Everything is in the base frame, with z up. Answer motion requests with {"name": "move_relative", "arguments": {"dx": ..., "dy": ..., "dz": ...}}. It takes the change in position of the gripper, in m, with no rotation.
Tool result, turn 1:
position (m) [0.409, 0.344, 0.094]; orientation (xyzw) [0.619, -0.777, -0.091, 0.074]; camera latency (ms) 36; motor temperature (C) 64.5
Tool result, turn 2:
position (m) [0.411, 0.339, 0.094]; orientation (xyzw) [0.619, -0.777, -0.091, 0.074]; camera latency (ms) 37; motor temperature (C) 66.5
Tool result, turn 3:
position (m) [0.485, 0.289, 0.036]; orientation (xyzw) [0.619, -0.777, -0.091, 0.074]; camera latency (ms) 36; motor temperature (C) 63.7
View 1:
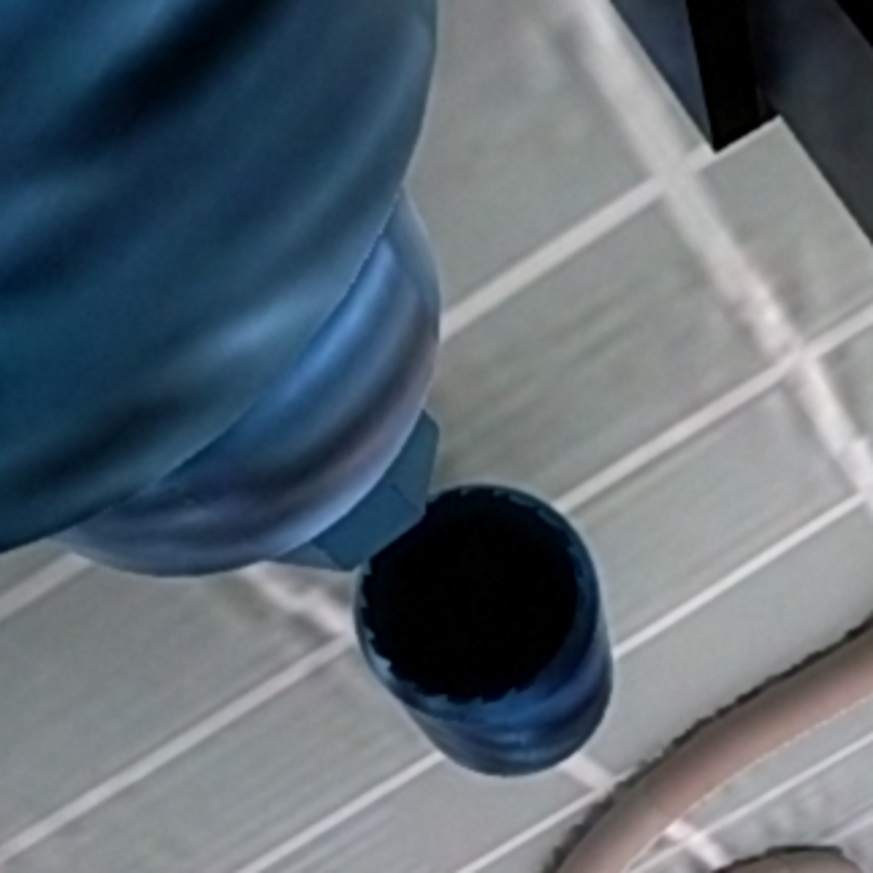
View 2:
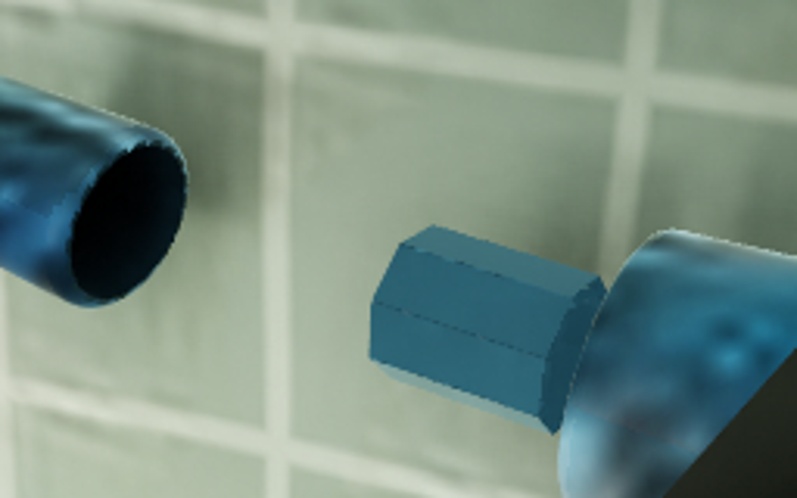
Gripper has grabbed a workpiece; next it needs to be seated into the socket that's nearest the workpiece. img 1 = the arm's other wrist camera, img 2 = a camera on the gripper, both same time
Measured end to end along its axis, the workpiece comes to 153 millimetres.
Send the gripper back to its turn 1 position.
{"name": "move_relative", "arguments": {"dx": -0.076, "dy": 0.055, "dz": 0.058}}

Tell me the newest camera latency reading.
36 ms
